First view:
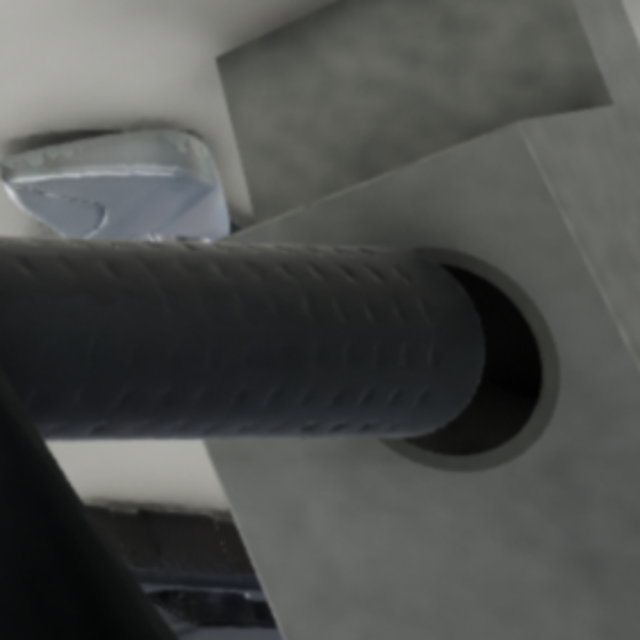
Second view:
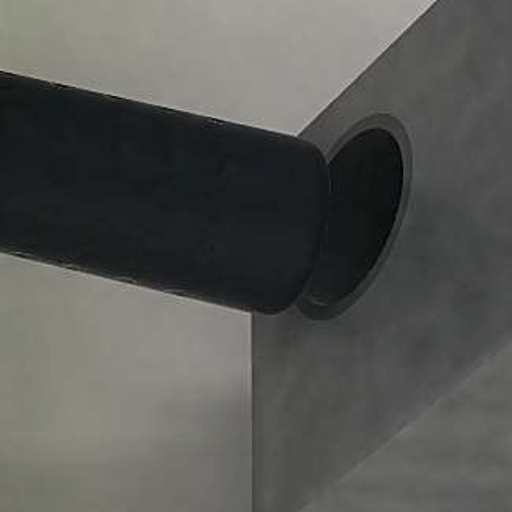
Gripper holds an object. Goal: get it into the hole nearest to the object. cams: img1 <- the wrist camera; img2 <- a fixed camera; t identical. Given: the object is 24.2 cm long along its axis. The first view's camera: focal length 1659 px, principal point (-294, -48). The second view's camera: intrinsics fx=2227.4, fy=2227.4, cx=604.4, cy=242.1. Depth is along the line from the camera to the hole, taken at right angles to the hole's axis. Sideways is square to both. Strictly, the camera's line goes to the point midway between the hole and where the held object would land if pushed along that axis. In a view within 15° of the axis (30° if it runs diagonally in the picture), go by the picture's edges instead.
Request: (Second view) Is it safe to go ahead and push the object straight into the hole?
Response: Not yet. Swing the object's back end 7 degrees up in the image and 6 degrees toward the camera, pivoting on its leading end. Move the object 3.9 mm up in the image and 1.3 mm toward the camera. Then slide it straight in.

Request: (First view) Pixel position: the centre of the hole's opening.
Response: (439, 358)

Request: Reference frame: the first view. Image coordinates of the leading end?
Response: (397, 341)

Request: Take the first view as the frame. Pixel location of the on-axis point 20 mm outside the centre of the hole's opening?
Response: (378, 386)

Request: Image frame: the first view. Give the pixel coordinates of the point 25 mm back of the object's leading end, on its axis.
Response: (295, 340)

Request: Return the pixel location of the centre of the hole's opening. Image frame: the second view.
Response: (348, 216)

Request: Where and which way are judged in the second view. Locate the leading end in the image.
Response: (298, 230)

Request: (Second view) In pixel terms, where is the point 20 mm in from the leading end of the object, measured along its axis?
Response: (143, 194)

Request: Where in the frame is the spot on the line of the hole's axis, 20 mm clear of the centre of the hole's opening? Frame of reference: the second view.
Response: (209, 161)

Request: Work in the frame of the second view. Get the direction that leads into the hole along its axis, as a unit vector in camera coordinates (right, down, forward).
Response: [0.77, 0.32, 0.56]

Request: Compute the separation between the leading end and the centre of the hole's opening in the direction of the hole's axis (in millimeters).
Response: 5.0 mm

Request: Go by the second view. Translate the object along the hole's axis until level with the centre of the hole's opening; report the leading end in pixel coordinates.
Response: (332, 243)

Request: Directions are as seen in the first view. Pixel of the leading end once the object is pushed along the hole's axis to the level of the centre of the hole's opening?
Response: (412, 335)
